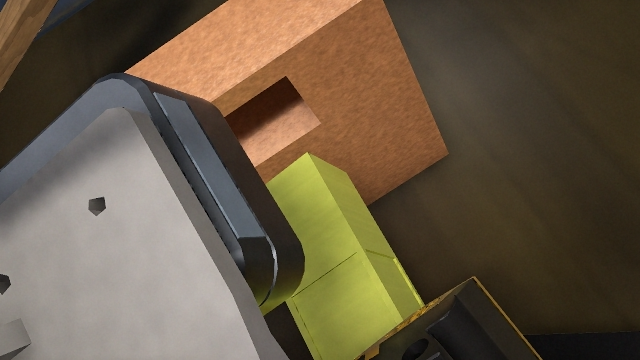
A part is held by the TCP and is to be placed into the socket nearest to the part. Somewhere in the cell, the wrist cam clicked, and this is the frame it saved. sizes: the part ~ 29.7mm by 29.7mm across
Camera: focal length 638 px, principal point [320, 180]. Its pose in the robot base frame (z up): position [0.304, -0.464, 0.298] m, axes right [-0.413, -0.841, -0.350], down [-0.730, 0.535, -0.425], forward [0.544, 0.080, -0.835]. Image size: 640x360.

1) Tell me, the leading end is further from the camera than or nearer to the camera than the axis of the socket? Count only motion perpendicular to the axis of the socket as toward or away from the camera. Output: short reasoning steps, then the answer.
Leading end at [294, 188], socket at [266, 126]
Gap along the axis ≈ 19.1 mm
Pushed straight in, it lands at [273, 149]
Its miss has a component of 23.5 px further from the camera
Scale that way ≈ 1.77 px/mm
Offset = 23.5 / 1.77 = 13.3 mm
Answer: further

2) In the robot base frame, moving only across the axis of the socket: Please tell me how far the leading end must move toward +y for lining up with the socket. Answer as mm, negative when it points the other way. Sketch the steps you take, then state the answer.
Move to the right ≈ 1.6 mm, along [0.00, -0.99, -0.14]
Move further from the camera ≈ -13.3 mm, along [0.00, 0.14, -0.99]
y: 1.6 × -0.99 + -13.3 × 0.14 = -3.4 mm
Answer: -3.4

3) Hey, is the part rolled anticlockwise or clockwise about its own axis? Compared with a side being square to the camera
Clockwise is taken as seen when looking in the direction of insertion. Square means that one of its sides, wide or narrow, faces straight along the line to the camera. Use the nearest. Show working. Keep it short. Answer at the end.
Across its leading end, its midline runs from [262, 212] to [327, 162]
Square to the camera, that would run from [256, 208] to [332, 167]
So it's rolled about 19° anticlockwise
Answer: anticlockwise

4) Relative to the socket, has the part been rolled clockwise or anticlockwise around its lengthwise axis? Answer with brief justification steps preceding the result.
Across its leading end, its midline runs from [262, 212] to [327, 162]
Matched to the socket, that would run from [258, 210] to [330, 165]
So it's rolled about 11° anticlockwise
Answer: anticlockwise

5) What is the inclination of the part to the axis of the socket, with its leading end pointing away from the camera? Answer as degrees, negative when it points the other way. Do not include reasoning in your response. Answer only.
-8

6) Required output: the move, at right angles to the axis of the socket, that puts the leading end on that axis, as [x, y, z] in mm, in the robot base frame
[0.0, -3.4, 12.9]

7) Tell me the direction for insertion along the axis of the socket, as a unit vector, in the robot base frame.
[1.00, 0.00, 0.00]

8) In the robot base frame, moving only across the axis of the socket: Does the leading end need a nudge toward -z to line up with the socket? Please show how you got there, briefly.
Move to the right ≈ 1.6 mm, along [0.00, -0.99, -0.14]
Move further from the camera ≈ -13.3 mm, along [0.00, 0.14, -0.99]
z: 1.6 × -0.14 + -13.3 × -0.99 = 12.9 mm
Answer: no
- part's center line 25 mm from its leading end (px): [327, 248]
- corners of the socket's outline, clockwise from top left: [206, 129], [286, 75], [321, 123], [249, 170]
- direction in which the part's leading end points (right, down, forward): [-0.45, -0.79, 0.43]
